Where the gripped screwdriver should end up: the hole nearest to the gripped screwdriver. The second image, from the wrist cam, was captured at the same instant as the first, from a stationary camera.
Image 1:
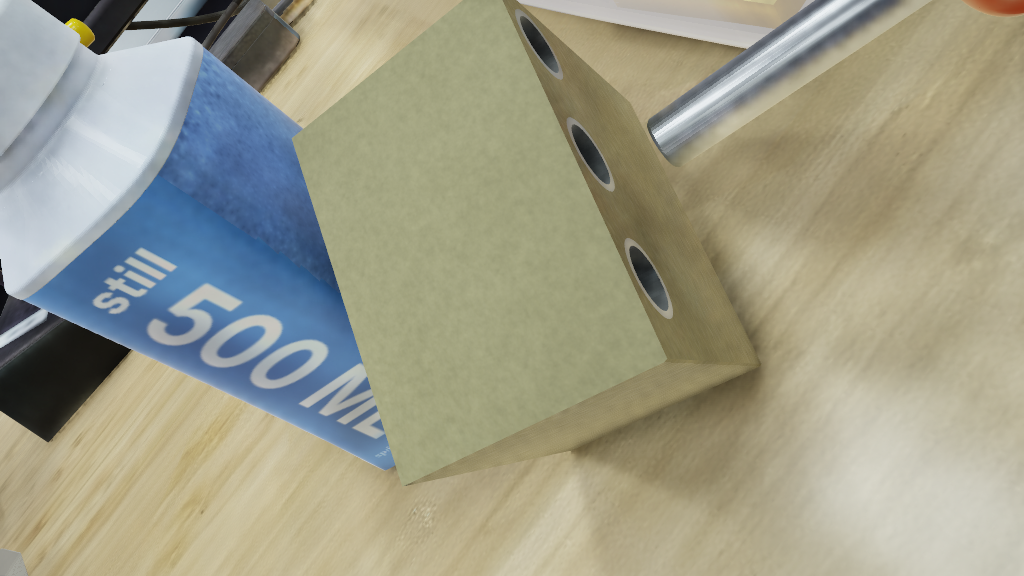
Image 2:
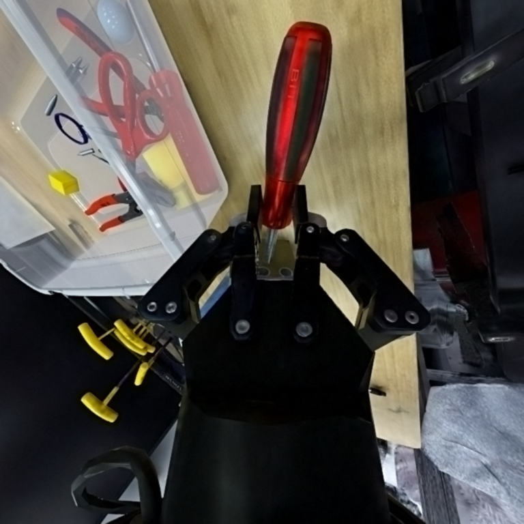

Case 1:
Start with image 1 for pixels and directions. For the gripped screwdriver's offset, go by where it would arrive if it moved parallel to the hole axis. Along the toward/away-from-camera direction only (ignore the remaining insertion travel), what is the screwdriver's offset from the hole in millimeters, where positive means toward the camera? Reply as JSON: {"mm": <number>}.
{"mm": -4}

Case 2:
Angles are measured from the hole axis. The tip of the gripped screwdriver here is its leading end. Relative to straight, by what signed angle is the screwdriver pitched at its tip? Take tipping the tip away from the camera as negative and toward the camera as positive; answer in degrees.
-3.1°

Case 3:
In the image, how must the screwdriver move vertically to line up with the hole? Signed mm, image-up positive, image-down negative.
+5 mm

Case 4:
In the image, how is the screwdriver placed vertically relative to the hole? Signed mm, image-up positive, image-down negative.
-5 mm

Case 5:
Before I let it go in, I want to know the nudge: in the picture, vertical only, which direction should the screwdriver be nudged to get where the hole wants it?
Up

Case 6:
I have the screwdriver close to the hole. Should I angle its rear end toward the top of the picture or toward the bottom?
Bottom

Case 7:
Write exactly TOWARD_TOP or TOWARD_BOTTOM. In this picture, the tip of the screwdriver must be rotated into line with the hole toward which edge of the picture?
TOWARD_TOP

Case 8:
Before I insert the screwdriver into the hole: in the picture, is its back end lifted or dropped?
Lifted
